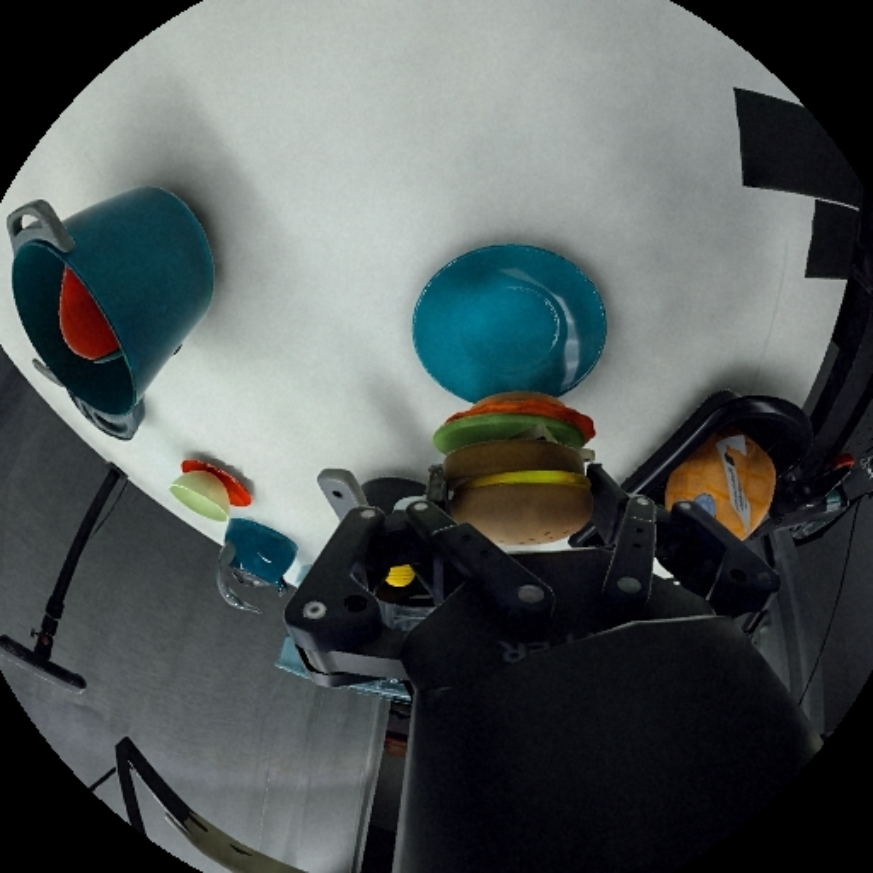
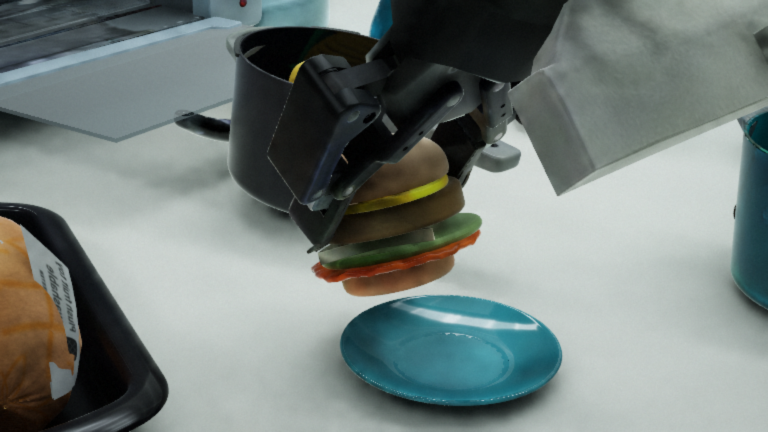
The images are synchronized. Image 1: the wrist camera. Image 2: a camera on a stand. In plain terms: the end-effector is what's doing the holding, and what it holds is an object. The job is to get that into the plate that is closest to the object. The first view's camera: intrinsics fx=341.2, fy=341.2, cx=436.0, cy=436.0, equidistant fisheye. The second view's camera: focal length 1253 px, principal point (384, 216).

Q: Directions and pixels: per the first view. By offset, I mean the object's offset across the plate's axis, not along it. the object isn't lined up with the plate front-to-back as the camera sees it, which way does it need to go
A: forward, toward the camera
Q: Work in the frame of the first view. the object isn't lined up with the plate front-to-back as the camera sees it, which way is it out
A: back, away from the camera
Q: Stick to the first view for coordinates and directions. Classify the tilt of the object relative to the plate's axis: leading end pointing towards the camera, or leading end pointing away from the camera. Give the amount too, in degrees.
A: 20 degrees towards
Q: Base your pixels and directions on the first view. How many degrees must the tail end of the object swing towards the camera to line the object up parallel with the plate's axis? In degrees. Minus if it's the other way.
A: 20
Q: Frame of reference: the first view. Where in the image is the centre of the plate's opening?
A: (510, 339)
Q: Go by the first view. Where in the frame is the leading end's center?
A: (517, 411)
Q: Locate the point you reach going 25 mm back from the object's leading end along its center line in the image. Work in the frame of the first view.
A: (519, 458)
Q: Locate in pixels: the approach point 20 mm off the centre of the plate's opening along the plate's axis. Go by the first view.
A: (512, 364)
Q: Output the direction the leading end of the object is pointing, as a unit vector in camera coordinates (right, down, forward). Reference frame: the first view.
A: [0.03, -0.94, 0.34]
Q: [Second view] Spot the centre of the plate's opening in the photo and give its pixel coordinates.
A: (451, 343)
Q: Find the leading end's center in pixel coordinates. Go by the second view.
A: (400, 280)
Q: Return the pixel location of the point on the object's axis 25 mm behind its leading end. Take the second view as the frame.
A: (387, 228)
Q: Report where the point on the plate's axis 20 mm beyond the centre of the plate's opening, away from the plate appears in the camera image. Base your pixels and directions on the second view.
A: (453, 303)
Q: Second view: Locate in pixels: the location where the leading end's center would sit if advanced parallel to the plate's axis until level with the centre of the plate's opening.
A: (399, 323)
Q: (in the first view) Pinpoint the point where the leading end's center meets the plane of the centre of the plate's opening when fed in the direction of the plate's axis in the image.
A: (515, 383)
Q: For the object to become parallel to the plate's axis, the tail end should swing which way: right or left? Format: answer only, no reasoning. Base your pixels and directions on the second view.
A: Right
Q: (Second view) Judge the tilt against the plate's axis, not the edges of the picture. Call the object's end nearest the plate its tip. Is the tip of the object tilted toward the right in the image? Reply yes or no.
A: yes
